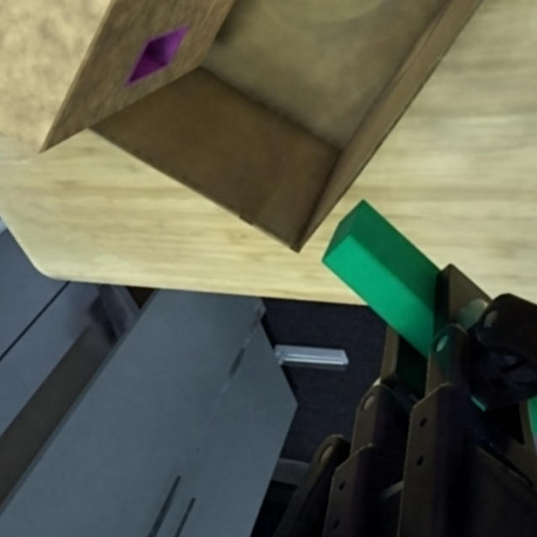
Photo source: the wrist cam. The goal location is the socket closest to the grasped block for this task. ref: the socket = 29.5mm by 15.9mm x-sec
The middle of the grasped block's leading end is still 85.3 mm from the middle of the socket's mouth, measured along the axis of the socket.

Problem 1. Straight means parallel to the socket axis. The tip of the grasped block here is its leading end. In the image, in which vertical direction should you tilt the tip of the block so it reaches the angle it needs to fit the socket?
Down
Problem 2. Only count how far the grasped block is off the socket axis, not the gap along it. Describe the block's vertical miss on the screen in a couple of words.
Too far down
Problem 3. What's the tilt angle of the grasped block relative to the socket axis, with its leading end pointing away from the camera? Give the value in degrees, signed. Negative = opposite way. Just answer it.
0
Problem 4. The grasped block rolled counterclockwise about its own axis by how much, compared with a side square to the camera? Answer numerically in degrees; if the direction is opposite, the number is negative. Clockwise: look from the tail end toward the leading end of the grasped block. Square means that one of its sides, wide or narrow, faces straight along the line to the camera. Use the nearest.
28
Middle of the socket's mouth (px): (158, 54)
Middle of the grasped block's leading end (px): (342, 227)
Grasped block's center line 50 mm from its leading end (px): (448, 324)
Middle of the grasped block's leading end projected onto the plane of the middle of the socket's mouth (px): (130, 99)
